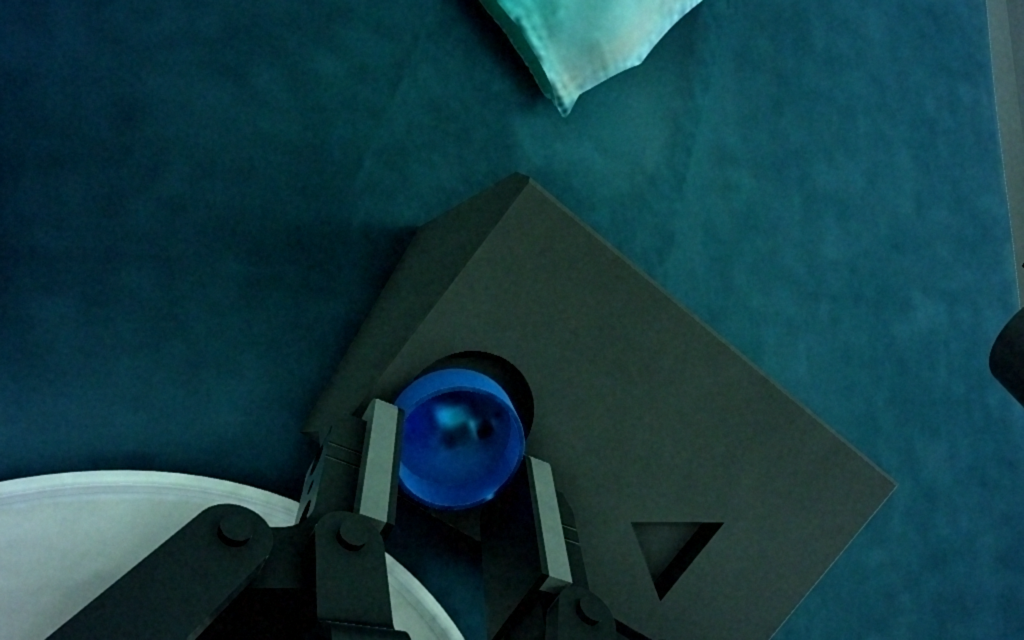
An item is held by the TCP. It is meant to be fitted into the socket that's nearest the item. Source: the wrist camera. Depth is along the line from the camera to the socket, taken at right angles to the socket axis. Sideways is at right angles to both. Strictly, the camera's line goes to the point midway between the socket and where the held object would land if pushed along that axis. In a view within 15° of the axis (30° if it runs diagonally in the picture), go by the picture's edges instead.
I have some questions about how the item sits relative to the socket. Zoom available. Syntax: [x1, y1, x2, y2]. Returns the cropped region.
[250, 250, 560, 560]
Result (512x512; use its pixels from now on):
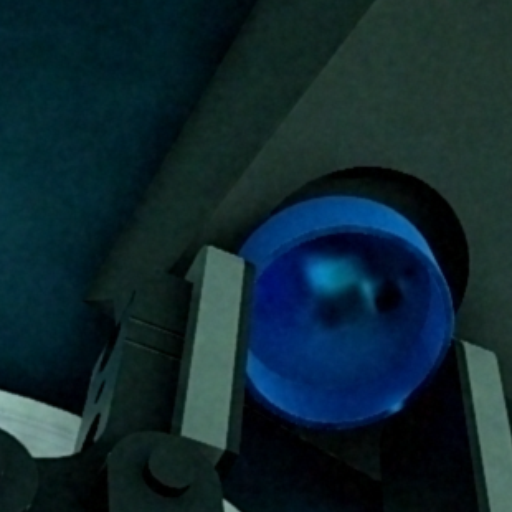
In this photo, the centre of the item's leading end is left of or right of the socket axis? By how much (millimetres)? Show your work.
Leading end at (333, 295), socket at (359, 275)
Gap along the axis ≈ 2.7 mm
Pushed straight in, it lands at (329, 287)
Its miss has a component of 32.0 px left
Scale that way ≈ 7.06 px/mm
Offset = 32.0 / 7.06 = 4.5 mm
Answer: 4.5 mm left
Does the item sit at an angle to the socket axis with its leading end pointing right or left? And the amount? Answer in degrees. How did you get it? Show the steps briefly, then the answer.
Leading end at (333, 295)
10 mm back along its center line: (342, 327)
If it were straight, that would be at (347, 326)
The difference has a component of 4.8 px left
At about 7.58 px/mm, that's 4.8 / 7.58 = 0.6 mm
Its rear end leans asin(0.6 / 10) = 3° that way, so its leading end points right
Answer: 3° right
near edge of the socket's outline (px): (312, 179)
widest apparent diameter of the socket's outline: 231 px
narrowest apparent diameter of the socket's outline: 205 px
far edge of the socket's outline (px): (403, 365)
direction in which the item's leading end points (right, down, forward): [-0.20, -0.29, 0.94]
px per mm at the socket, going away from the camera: 6.3
